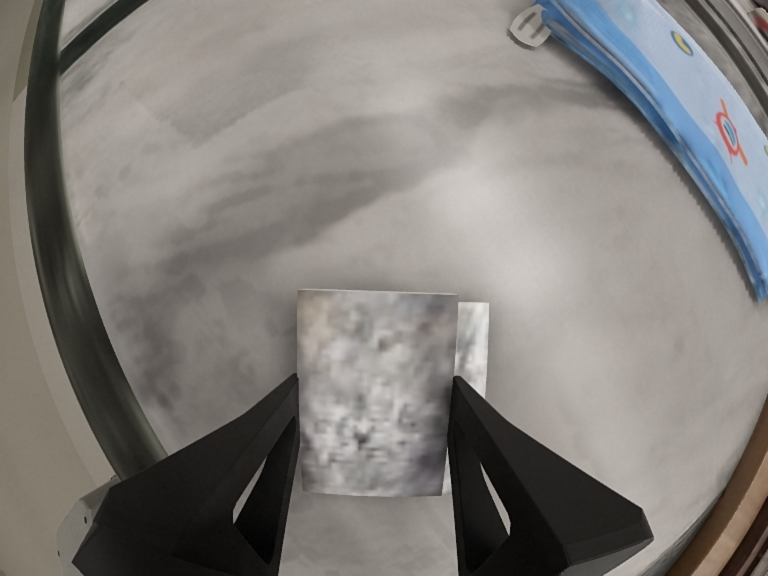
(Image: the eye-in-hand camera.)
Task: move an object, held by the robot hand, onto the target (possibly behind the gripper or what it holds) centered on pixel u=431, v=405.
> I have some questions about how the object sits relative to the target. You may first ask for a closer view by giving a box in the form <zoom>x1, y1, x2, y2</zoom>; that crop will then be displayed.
<zoom>160, 160, 530, 530</zoom>
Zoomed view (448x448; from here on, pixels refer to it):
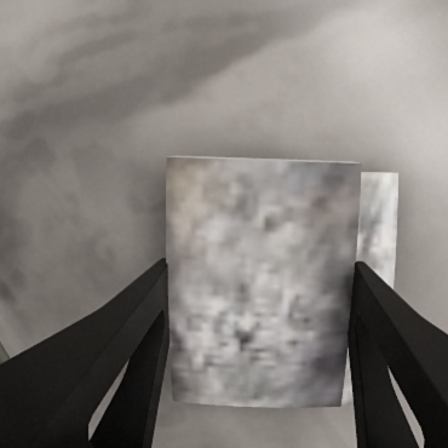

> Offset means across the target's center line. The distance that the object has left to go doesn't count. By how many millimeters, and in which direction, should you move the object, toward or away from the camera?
11.5 mm away from the camera

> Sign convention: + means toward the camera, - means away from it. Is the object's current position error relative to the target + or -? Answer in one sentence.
The error is +.

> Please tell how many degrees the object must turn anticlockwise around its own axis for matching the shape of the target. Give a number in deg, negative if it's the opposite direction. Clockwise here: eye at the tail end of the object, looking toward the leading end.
0

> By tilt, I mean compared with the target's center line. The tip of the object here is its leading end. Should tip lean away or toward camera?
away

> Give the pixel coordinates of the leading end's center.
(260, 282)

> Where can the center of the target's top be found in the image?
(328, 297)

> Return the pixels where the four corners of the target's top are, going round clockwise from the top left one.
(263, 168), (399, 171), (382, 403), (258, 406)

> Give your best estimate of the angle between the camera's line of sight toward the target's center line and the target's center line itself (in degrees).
18°

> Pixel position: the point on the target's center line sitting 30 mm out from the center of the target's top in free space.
(344, 330)

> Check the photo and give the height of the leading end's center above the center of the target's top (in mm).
7.8 mm

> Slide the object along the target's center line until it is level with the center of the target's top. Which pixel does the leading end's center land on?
(261, 276)
